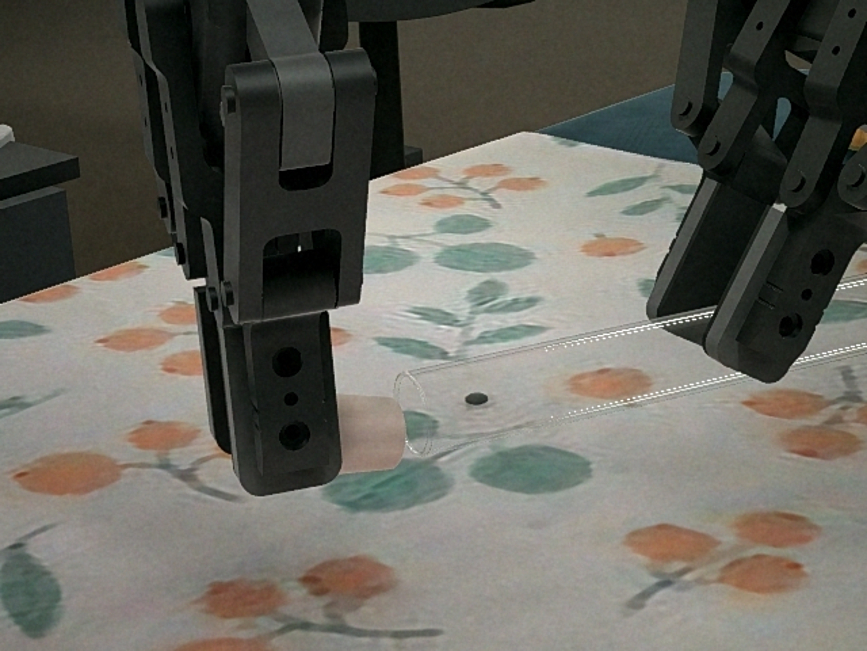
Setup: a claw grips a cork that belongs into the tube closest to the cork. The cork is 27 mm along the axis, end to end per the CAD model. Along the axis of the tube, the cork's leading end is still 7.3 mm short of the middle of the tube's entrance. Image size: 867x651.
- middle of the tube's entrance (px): [410, 414]
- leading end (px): [391, 432]
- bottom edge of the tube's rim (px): [418, 452]
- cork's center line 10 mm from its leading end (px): [350, 433]
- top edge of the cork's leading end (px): [390, 396]
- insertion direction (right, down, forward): [0.91, -0.19, 0.38]
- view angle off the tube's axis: 69 degrees
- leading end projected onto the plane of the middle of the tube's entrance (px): [421, 426]
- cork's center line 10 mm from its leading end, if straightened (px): [349, 442]
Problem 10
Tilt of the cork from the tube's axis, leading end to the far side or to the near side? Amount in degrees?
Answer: far side, 5 degrees
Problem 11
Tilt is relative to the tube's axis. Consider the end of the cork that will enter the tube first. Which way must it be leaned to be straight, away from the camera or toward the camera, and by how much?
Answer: Toward the camera, 5°
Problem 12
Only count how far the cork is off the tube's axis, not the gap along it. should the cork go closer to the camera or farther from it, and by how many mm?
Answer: farther from the camera, 5 mm
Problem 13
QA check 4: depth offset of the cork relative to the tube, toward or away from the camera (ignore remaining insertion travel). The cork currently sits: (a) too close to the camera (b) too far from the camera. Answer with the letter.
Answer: a
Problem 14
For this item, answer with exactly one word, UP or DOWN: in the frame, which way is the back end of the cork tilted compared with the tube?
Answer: UP
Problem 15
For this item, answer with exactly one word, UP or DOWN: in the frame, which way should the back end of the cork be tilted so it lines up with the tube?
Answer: DOWN
